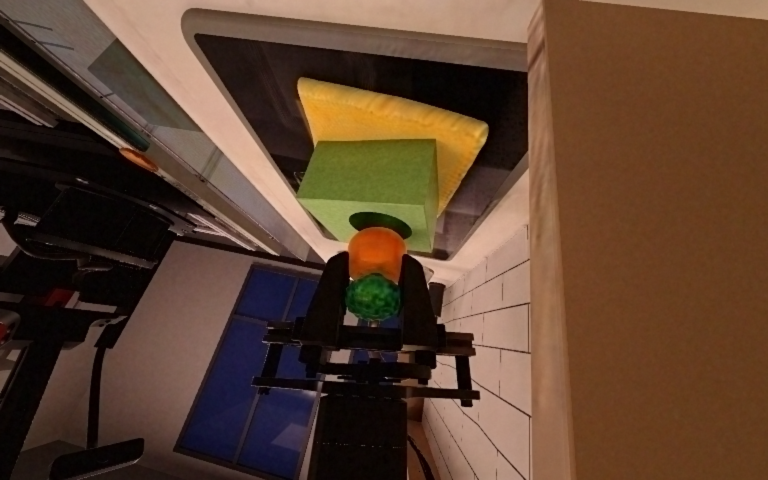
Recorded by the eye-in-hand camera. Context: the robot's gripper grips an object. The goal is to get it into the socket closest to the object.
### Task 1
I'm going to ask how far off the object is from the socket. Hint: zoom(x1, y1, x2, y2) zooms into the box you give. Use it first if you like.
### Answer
zoom(280, 200, 450, 370)
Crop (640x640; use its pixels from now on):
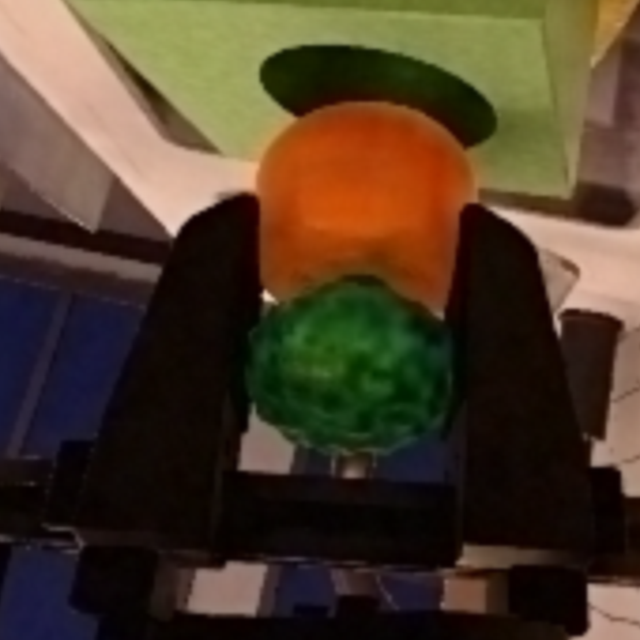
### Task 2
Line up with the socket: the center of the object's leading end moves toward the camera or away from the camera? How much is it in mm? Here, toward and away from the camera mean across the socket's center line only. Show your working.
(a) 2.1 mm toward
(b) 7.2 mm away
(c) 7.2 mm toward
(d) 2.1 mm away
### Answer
Leading end at [368, 164], socket at [377, 104]
Gap along the axis ≈ 8.2 mm
Pushed straight in, it lands at [378, 121]
Its miss has a component of 16.3 px away from the camera
Scale that way ≈ 2.27 px/mm
Offset = 16.3 / 2.27 = 7.2 mm
Final answer: c
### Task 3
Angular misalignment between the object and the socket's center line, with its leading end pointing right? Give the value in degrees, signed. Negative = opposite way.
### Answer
-7
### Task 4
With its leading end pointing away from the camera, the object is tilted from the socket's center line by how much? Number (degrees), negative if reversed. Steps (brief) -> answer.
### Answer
If it were straight, the object would be seen about 71° from end-on
It's seen about 50° from end-on
Its back end leans 71 - 50 = 21° toward the camera, so its leading end points away from the camera
Final answer: +21
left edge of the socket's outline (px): [259, 76]
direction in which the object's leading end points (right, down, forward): [0.03, -0.76, 0.65]
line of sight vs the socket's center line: 67°
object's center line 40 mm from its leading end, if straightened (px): [312, 401]
